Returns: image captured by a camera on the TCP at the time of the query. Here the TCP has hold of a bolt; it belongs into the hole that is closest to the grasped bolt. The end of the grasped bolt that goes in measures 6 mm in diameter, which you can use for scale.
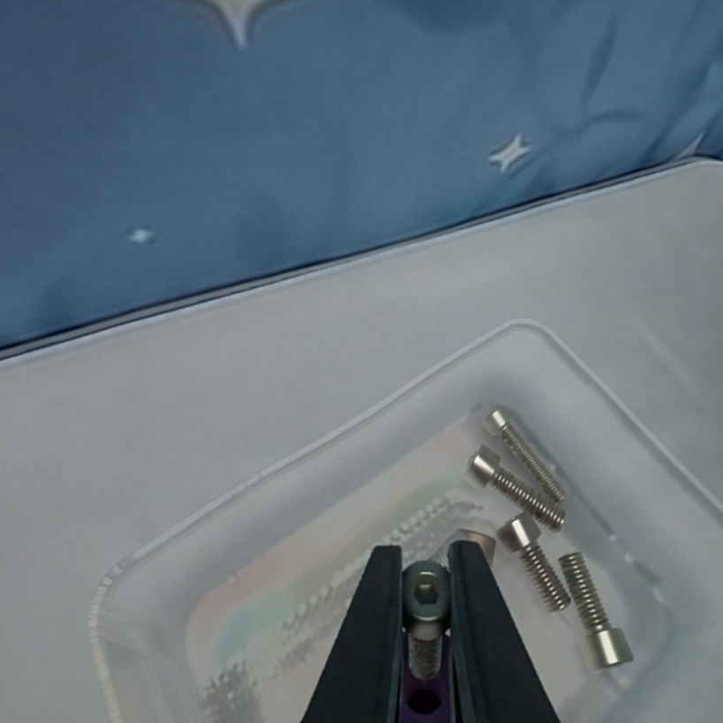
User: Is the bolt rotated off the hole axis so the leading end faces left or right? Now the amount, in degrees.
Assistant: 1° left

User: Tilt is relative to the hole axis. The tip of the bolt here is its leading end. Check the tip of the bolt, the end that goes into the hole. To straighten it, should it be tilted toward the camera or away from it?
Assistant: Away from it

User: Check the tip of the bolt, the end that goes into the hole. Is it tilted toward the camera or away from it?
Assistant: Toward the camera

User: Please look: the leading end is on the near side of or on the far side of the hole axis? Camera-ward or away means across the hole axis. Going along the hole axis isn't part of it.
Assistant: Far side

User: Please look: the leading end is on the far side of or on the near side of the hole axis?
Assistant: Far side
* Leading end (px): (424, 663)
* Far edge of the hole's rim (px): (422, 662)
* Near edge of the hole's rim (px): (424, 714)
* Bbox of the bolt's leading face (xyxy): [409, 645, 440, 682]
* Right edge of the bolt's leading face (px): (440, 663)
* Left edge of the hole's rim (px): (402, 687)
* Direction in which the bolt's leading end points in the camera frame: [0.01, 0.85, 0.52]
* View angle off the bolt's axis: 21°
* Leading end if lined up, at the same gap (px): (423, 675)
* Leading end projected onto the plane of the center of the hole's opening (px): (425, 675)
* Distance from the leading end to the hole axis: 2 mm
